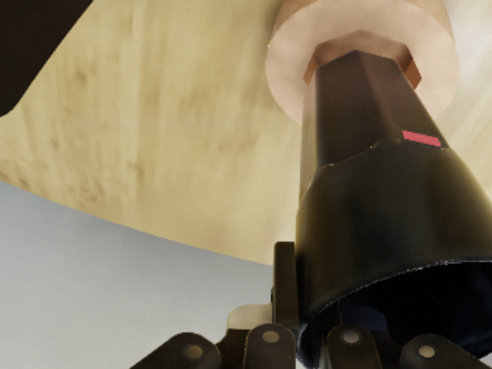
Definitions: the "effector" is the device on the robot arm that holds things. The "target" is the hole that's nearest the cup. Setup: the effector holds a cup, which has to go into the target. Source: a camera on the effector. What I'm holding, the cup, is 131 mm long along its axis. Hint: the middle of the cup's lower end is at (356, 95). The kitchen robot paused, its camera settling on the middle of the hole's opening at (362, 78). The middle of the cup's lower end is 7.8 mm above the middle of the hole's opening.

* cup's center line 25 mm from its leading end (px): (365, 126)
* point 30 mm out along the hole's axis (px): (360, 121)
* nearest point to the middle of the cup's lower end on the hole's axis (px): (361, 88)
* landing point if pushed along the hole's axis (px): (357, 85)
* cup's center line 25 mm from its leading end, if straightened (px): (354, 132)

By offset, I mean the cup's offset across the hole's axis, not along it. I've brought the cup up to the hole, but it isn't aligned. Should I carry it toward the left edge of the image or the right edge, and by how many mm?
The right edge, 2 mm

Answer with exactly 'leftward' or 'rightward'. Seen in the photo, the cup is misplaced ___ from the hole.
leftward

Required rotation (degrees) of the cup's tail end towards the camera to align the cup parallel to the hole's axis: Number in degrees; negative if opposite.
-9

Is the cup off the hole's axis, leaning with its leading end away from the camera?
yes

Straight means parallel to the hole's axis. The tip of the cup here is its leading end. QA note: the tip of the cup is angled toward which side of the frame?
Left

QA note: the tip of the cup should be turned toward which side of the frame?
Right

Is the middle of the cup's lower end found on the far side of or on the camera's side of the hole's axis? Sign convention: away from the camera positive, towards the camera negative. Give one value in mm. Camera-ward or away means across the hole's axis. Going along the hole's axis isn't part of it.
5
